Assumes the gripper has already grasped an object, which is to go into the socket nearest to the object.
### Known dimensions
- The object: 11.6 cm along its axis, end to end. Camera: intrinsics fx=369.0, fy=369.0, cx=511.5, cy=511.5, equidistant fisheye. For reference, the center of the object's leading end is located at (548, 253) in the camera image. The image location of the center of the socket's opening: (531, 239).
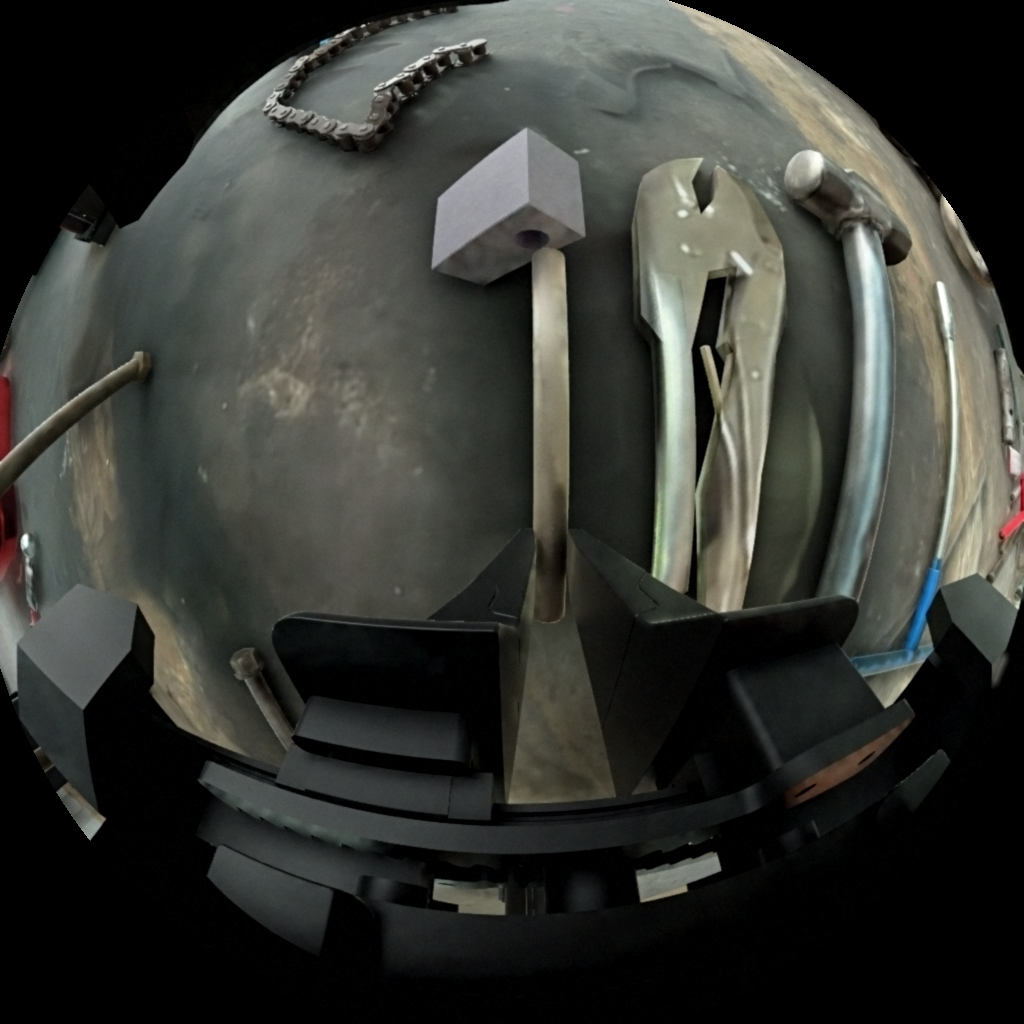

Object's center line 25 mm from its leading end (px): (550, 322)
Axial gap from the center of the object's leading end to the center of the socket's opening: 1.9 mm
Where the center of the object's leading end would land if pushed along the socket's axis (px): (547, 249)
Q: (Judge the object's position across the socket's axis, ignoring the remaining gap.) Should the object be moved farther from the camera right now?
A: No
